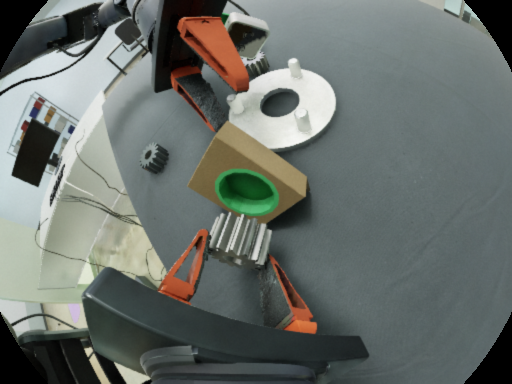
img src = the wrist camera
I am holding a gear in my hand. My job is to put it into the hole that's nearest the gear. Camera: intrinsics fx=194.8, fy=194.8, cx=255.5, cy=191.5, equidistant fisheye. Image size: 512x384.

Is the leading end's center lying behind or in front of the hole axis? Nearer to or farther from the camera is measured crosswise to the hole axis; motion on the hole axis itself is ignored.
Behind
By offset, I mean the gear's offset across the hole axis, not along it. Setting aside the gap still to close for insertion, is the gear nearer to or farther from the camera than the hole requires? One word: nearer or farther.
farther
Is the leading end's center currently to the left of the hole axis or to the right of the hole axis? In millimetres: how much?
Right, 6.8 mm
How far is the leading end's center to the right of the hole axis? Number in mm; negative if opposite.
6.8
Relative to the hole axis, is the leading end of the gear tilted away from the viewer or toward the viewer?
Toward
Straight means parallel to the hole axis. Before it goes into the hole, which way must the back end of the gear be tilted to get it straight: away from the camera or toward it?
The back end must be tilted 8° toward the camera.
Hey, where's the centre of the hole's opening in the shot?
[245, 194]
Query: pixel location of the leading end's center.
[244, 228]
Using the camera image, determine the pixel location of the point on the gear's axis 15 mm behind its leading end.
[238, 246]
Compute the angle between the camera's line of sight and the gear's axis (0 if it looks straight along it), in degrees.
66 deg
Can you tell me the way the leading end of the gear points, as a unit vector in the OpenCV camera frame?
[0.25, -0.78, 0.58]
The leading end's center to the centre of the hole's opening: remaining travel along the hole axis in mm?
23.2 mm
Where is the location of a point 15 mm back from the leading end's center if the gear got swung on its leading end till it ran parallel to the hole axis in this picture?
[238, 245]
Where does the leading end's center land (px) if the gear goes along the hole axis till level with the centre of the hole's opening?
[251, 204]
